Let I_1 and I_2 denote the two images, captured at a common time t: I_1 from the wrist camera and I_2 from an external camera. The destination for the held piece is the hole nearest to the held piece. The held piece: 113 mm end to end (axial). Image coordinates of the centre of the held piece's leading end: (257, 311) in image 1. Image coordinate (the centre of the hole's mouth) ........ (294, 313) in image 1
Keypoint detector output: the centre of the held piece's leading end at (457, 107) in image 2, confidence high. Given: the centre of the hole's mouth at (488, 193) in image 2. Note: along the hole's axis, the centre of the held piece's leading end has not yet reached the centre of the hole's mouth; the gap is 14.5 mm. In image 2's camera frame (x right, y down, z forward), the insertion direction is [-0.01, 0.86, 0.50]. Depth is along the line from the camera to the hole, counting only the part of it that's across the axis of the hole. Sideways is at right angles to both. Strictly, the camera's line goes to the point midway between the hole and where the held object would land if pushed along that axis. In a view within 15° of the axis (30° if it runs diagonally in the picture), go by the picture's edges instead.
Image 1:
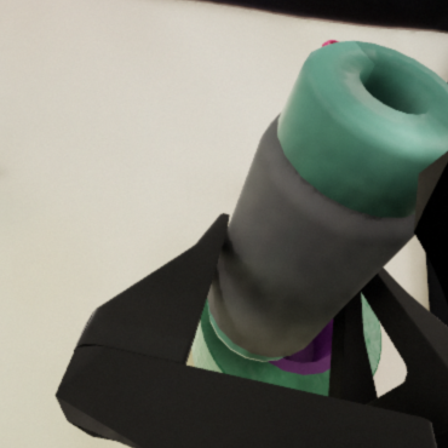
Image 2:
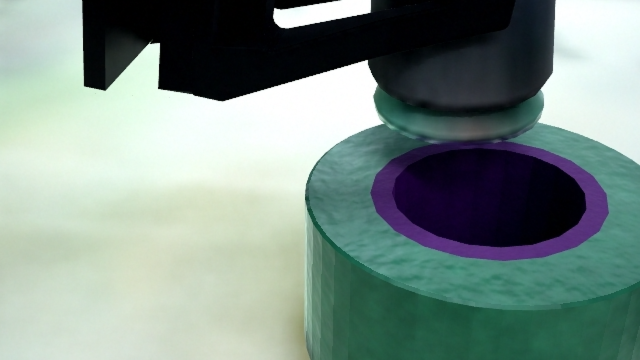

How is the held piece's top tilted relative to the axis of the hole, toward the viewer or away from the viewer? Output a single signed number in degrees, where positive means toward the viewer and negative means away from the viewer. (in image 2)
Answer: 0.4
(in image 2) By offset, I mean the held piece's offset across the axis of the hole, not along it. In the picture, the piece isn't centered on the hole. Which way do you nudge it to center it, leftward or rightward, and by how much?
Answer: Rightward, 11 mm
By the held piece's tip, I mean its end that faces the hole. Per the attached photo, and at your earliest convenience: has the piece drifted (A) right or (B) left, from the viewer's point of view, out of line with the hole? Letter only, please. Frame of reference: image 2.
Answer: B
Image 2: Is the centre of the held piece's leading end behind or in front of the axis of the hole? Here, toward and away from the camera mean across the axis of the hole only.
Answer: Behind
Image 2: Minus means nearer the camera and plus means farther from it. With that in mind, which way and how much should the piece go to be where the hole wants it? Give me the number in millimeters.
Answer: -23 mm
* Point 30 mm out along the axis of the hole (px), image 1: (316, 286)
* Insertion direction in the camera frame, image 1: [-0.21, 0.51, 0.83]
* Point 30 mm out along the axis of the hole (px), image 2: (500, 95)
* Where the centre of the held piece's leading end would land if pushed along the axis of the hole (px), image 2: (453, 150)
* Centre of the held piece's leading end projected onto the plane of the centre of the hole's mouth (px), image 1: (250, 323)
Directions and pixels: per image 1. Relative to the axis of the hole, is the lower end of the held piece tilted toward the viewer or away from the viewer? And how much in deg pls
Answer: Away, 0.8°
